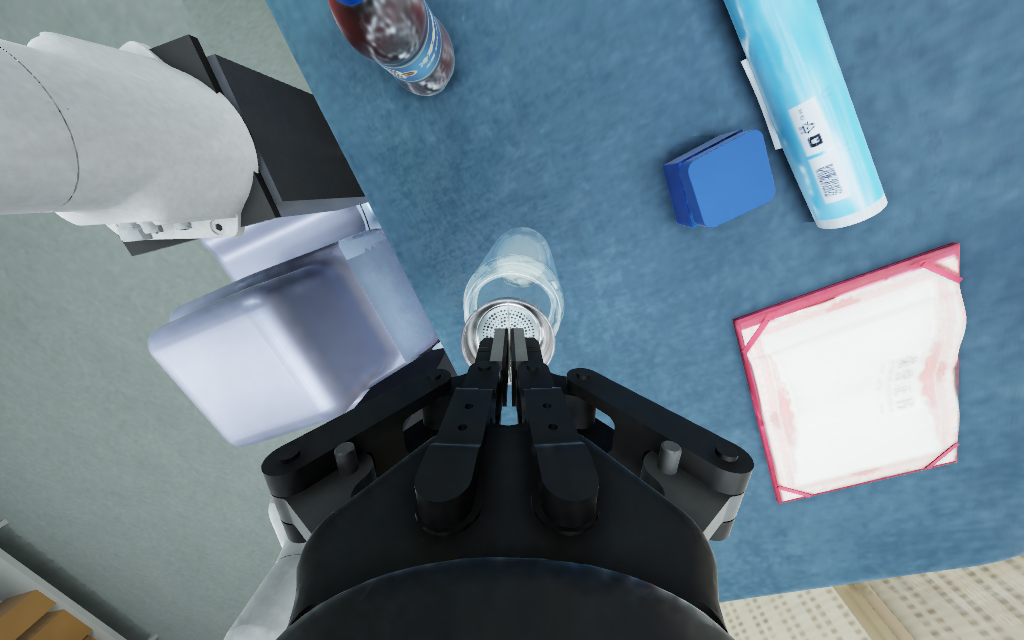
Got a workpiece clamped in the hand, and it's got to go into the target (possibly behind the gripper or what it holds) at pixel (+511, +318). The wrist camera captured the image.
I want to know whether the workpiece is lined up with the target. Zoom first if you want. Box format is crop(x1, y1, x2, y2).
crop(410, 260, 570, 420)
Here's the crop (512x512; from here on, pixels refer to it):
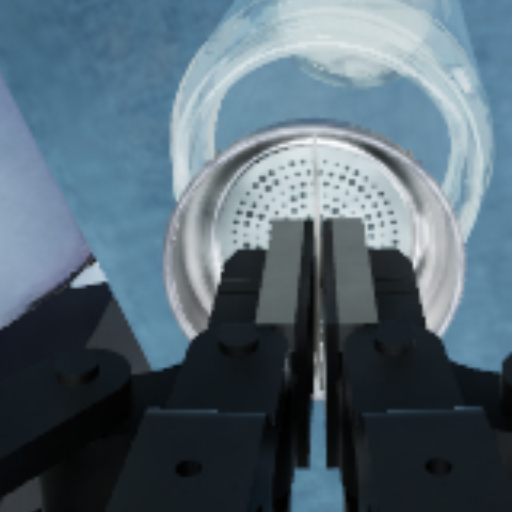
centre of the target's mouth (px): (325, 185)
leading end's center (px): (315, 236)
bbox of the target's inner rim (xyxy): [189, 52, 462, 307]
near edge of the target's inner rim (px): (349, 53)
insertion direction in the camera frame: [0.07, -0.38, 0.92]
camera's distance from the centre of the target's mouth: 19.9 cm
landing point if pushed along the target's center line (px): (319, 214)
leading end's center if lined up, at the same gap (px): (321, 206)

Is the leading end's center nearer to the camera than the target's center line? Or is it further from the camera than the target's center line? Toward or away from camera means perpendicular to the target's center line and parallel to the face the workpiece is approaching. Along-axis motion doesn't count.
further

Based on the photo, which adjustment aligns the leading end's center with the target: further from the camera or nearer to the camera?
nearer

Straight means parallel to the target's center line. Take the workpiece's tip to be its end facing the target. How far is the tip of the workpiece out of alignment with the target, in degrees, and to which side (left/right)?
3 degrees, left

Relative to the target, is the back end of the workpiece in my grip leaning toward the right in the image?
Yes
